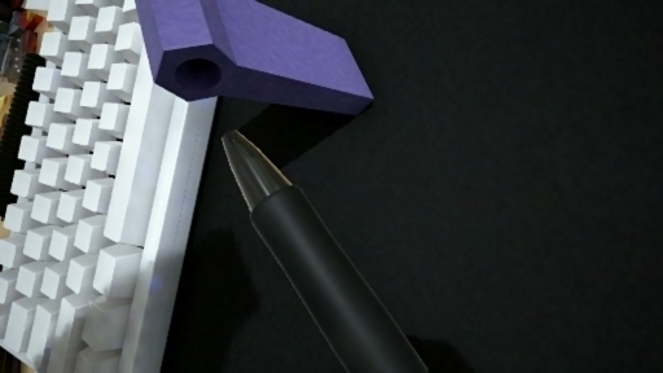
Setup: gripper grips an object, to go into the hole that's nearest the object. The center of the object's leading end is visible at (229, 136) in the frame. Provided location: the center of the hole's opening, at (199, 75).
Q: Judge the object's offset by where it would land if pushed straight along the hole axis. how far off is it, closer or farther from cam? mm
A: closer, 3.6 mm
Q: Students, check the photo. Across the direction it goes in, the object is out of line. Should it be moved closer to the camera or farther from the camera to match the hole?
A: Farther
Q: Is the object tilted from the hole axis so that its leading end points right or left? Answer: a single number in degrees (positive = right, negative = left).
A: -15
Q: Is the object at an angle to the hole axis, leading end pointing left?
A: Yes
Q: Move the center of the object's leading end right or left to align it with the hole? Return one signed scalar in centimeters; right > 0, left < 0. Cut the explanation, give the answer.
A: -0.26
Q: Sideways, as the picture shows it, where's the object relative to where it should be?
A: Too far right
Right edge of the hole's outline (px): (221, 71)
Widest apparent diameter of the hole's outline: 47 px
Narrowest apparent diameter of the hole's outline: 32 px
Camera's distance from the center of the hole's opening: 8.0 cm
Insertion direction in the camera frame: [-0.36, -0.89, 0.29]
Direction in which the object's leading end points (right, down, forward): [-0.59, -0.78, 0.23]
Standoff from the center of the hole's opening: 1.99 cm
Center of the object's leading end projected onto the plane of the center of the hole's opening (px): (207, 62)
